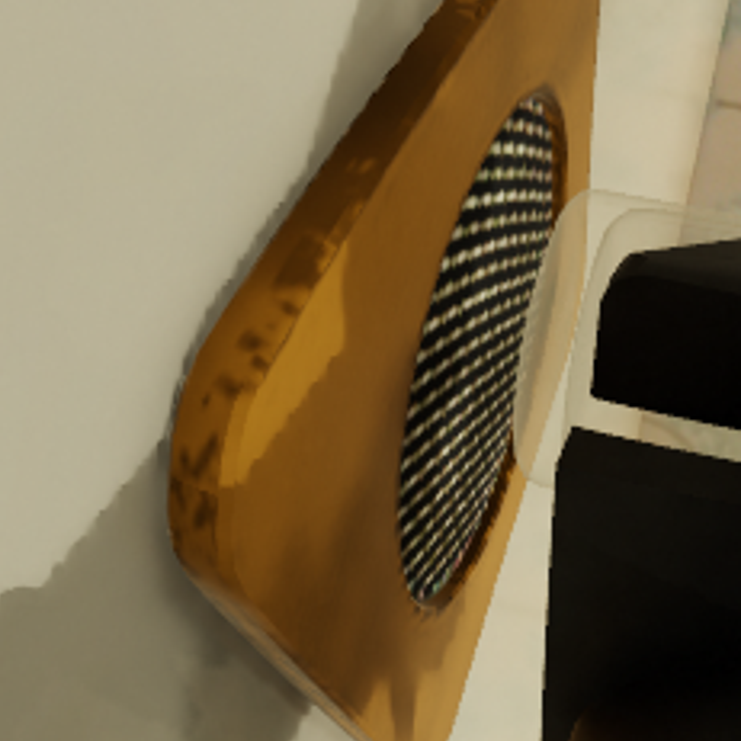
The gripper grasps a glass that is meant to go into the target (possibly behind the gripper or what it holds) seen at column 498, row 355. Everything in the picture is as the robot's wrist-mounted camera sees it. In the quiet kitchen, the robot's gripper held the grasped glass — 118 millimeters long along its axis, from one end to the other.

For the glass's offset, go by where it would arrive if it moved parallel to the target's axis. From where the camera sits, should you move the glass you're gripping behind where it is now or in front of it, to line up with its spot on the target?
In front
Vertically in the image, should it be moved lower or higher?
Lower
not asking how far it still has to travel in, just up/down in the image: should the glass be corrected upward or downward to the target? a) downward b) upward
a
